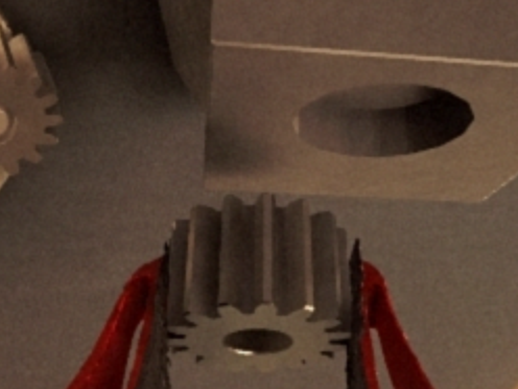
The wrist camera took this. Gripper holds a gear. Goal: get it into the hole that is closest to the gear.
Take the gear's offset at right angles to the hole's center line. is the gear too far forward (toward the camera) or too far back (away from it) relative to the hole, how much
too far forward, 3 mm
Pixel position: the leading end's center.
x=258, y=239
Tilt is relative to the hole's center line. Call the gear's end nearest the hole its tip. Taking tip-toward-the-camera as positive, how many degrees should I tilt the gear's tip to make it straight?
14 degrees
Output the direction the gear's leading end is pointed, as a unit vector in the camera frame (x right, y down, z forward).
[-0.01, -0.81, 0.58]
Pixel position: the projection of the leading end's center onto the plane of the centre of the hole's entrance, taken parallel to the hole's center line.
x=261, y=122
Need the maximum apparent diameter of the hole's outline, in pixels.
180
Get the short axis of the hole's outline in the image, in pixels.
73
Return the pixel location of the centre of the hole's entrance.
x=381, y=124
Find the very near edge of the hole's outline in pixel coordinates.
x=389, y=82
